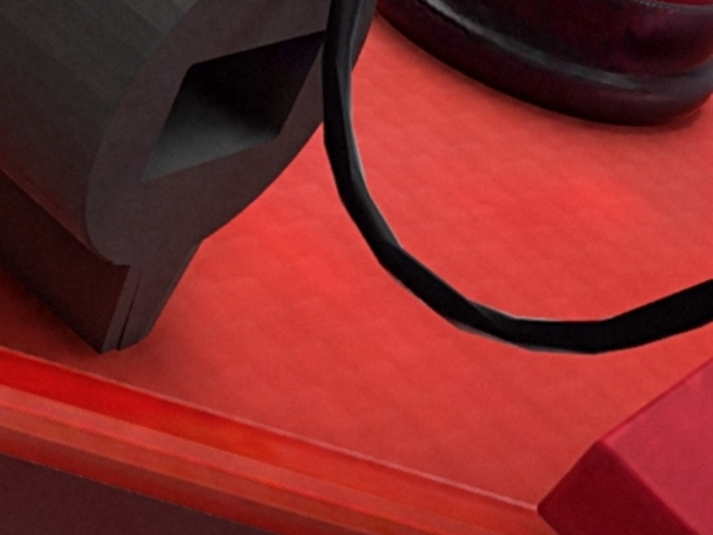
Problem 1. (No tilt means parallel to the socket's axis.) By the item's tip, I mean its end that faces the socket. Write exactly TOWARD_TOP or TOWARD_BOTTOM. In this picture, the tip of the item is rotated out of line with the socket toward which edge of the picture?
TOWARD_TOP

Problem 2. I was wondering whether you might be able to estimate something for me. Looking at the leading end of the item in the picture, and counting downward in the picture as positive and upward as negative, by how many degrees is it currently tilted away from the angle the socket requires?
-6°

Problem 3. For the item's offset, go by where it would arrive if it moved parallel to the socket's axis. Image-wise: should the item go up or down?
Up

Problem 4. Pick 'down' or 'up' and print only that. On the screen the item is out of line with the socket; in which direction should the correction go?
up

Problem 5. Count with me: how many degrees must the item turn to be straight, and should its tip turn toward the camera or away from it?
4 degrees, away from the camera.

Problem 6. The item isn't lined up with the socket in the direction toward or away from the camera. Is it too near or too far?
Too far
